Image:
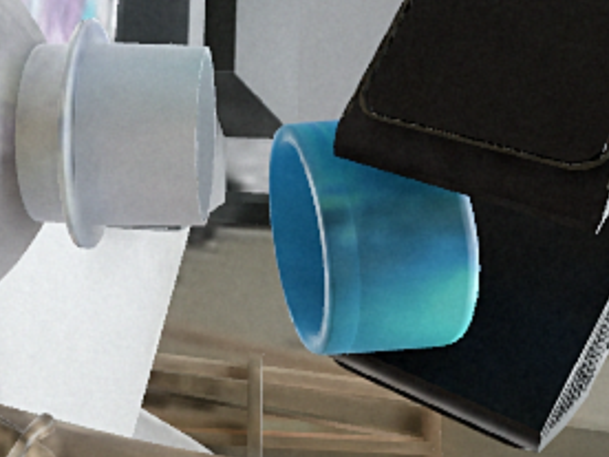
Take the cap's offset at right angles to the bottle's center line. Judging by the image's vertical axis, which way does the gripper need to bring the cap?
Up

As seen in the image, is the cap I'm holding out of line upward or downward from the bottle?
downward

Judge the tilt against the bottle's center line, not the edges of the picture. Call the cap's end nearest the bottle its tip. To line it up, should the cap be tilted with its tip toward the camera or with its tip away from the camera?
Tilt it 14° with its tip away from the camera.

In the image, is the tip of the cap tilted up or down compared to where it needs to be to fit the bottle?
down
